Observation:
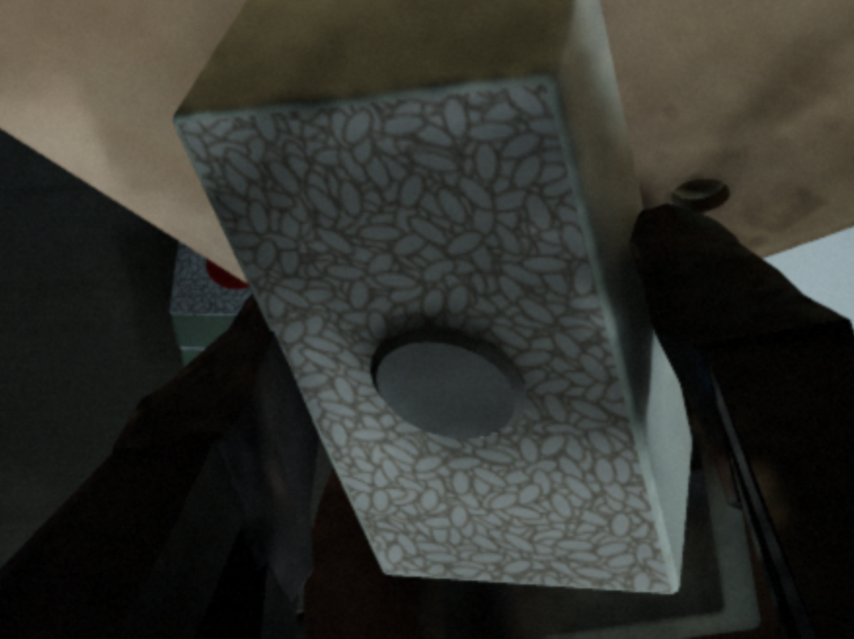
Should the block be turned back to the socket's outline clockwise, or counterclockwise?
counterclockwise

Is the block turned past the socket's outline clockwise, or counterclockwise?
clockwise

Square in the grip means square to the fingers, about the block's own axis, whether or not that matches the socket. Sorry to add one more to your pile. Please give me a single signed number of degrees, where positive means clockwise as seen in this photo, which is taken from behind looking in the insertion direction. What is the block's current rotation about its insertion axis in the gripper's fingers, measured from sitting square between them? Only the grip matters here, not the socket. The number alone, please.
12

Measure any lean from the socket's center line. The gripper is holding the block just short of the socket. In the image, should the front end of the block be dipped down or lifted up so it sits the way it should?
up

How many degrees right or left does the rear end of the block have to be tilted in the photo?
12° left.
